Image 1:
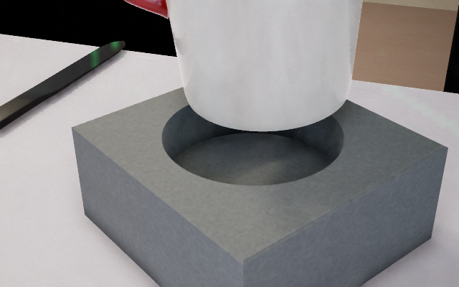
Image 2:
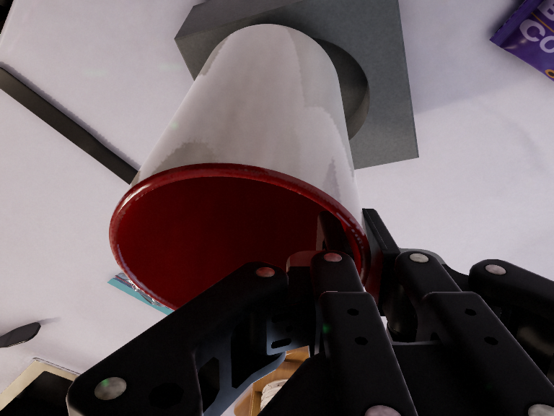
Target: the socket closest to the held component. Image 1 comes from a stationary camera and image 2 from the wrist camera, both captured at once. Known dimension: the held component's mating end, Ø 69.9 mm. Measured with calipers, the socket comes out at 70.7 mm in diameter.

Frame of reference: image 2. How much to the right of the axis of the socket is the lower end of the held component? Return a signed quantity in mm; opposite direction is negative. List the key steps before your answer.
Leading end at (271, 88), socket at (301, 102)
Gap along the axis ≈ 8.9 mm
Pushed straight in, it lands at (272, 79)
Its miss has a component of 31.9 px to the left
Scale that way ≈ 1.93 px/mm
Offset = 31.9 / 1.93 = 16.5 mm
Answer: -16.5
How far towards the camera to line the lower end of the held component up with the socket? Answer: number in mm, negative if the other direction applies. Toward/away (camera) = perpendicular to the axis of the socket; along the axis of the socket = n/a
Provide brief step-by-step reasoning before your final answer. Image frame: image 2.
Image 2: leading end at (271, 88), socket at (301, 102)
Image 1: leading end at (267, 90), socket at (252, 133)
Let g be the gap along the axis, d the offset away from image 2's camera, and s the offset to the right in image 2
s ≈ -16.5 mm
In image 2 it looks -6.0 mm out along the axis: 0.51 g + 0.86 d + 0.06 s = -6.0
In image 1 it looks 17.4 mm out along the axis: 0.86 g - 0.16 d - 0.49 s = 17.4
Solving: g = 8.8 mm, d = -11.0 mm
Answer: -11.0
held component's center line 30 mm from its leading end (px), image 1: (264, 21)
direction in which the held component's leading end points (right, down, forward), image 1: [0.06, 0.84, 0.53]
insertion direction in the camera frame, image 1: [0.01, 0.85, 0.52]
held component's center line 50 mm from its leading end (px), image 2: (259, 152)
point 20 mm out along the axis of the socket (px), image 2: (300, 124)
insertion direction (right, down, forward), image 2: [0.08, -0.69, 0.72]
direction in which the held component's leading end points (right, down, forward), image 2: [0.09, -0.73, 0.68]
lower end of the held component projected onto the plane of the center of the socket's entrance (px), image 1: (266, 109)
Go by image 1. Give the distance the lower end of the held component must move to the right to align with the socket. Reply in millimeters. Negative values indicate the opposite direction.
-5.4
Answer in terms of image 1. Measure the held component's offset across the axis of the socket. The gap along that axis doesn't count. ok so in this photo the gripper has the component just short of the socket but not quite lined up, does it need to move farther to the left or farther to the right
farther to the left
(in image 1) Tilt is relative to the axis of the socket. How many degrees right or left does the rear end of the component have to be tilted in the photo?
3° right.
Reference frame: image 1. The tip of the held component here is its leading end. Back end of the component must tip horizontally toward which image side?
Right
